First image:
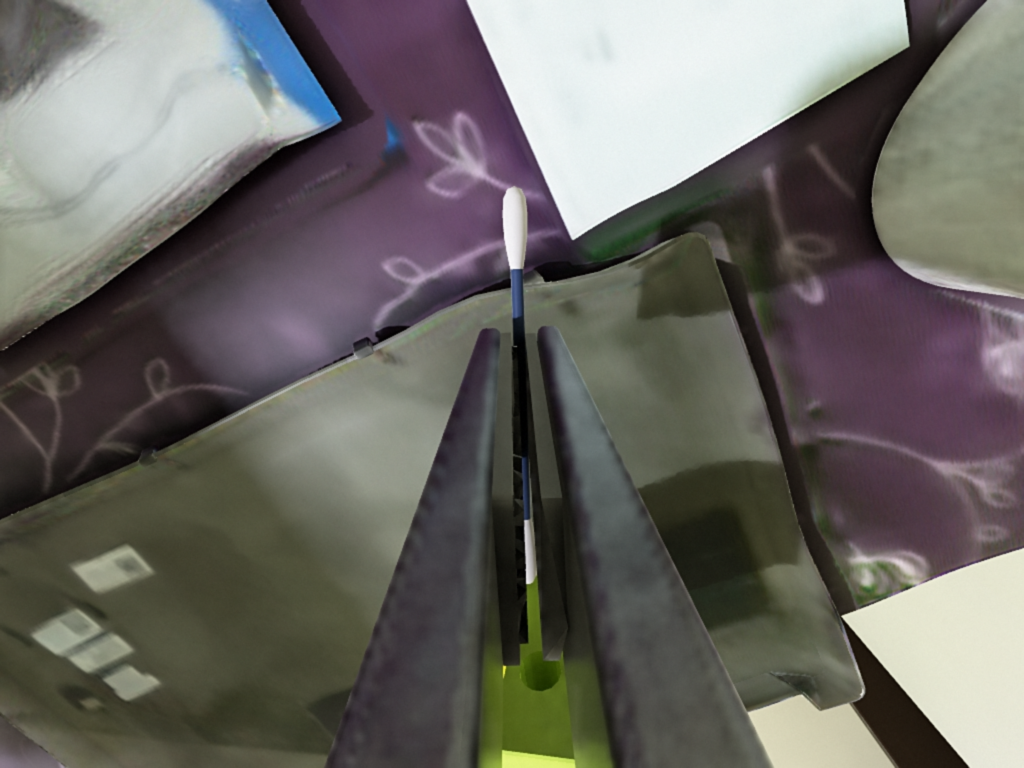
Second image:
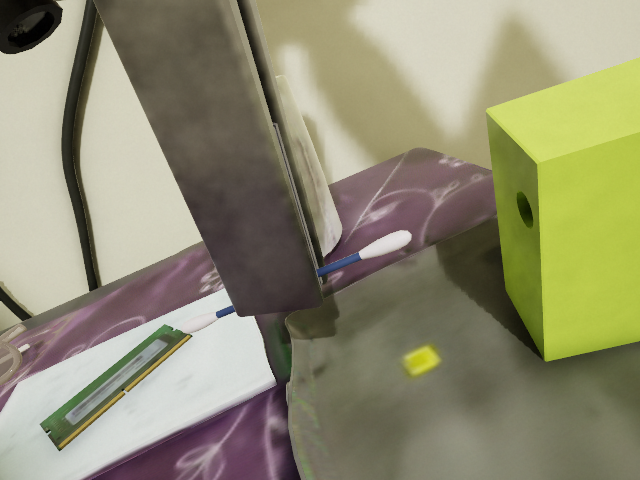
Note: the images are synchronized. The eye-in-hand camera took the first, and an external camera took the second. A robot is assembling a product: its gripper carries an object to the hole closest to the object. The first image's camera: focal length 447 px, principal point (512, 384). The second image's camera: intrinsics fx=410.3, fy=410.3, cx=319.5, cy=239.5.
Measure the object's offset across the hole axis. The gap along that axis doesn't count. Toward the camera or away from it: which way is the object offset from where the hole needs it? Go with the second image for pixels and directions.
Toward
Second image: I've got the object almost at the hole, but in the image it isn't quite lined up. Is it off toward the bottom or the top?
top
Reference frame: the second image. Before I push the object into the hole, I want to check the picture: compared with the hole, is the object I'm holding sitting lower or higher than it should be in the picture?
higher
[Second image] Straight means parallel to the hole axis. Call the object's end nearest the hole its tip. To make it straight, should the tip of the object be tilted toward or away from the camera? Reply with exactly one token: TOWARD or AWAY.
AWAY
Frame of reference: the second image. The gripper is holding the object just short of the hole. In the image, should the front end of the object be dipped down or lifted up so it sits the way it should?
down
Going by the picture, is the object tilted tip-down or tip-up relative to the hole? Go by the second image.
tip-up
